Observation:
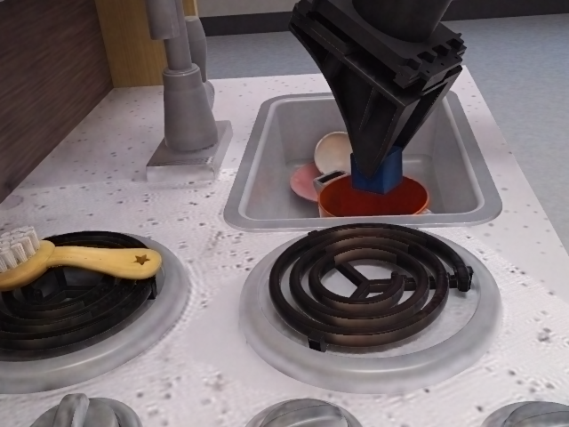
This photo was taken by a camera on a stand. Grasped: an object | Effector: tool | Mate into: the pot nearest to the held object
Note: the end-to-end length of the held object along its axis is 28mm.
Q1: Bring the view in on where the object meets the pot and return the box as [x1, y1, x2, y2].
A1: [230, 100, 440, 310]
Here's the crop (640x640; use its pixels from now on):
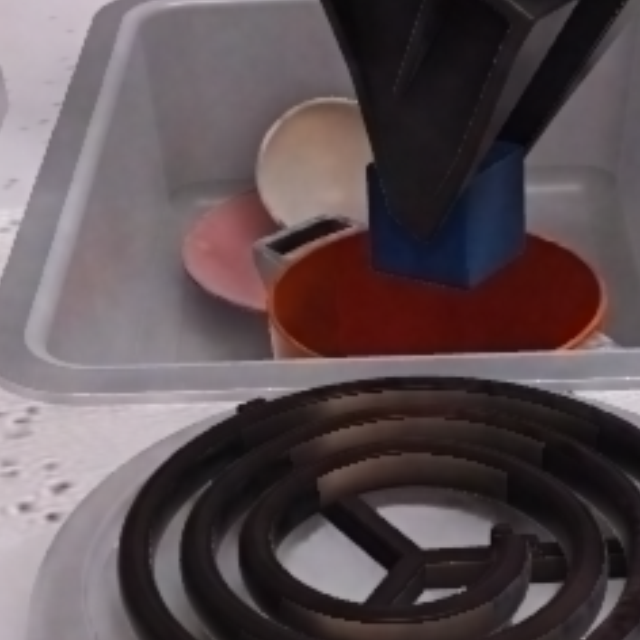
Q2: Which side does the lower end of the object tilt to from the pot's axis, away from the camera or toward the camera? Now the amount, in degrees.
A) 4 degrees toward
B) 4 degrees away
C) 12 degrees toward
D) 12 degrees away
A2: A
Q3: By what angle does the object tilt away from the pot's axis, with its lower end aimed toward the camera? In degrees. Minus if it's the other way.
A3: 4
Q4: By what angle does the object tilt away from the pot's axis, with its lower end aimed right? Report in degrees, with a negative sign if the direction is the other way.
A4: 1
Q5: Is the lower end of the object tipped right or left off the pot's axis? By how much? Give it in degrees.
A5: right, 1 degree
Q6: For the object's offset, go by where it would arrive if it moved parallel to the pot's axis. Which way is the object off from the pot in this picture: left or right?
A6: right
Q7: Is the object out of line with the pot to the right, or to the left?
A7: right
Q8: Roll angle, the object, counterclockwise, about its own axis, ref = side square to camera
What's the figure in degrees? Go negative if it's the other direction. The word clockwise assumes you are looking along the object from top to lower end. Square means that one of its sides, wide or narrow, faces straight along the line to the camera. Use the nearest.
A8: -32
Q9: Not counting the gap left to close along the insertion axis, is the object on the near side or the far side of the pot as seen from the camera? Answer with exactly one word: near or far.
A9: near
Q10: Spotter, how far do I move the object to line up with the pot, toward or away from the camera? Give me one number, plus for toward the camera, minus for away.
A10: -5 mm
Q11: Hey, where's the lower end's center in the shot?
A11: x=448, y=262
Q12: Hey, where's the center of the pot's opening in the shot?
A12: x=434, y=293
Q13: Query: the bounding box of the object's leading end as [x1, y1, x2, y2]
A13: [368, 232, 528, 294]
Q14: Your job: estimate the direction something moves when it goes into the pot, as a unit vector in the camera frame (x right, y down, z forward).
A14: [0.08, 0.87, 0.49]
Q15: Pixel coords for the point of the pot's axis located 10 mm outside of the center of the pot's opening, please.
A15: x=434, y=257
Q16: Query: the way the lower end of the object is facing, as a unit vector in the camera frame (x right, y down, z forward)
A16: [0.09, 0.90, 0.43]
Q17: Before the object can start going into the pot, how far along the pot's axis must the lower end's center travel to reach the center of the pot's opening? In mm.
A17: 11 mm
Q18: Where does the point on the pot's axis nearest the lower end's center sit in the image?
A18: x=433, y=253
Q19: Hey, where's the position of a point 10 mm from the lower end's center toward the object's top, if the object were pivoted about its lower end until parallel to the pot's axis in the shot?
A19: x=447, y=225
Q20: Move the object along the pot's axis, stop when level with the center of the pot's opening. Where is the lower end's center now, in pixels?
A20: x=449, y=302
